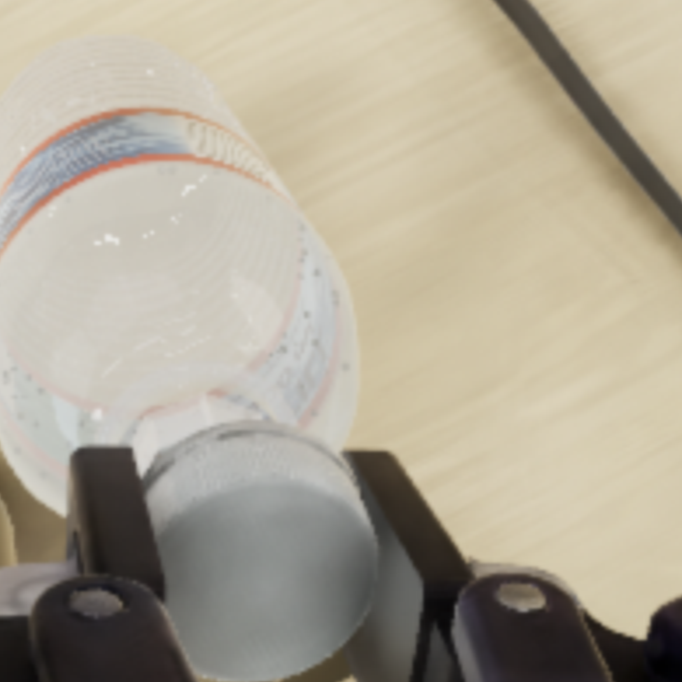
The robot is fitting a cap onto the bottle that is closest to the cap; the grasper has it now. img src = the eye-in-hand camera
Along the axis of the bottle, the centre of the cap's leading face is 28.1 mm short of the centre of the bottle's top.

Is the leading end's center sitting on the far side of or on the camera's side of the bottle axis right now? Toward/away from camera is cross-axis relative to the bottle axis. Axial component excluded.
camera's side
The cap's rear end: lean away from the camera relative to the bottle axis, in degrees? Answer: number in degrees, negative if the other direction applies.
-0.2
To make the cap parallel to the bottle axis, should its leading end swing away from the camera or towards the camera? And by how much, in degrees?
0.2° towards
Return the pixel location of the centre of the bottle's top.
[208, 496]
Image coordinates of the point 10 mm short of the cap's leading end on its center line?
[257, 575]
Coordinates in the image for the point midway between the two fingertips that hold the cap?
[228, 519]
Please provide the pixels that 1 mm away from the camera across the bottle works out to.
6.3
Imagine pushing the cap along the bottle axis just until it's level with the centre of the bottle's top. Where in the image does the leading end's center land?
[210, 424]
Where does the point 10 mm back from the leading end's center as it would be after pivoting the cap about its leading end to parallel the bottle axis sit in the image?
[257, 576]
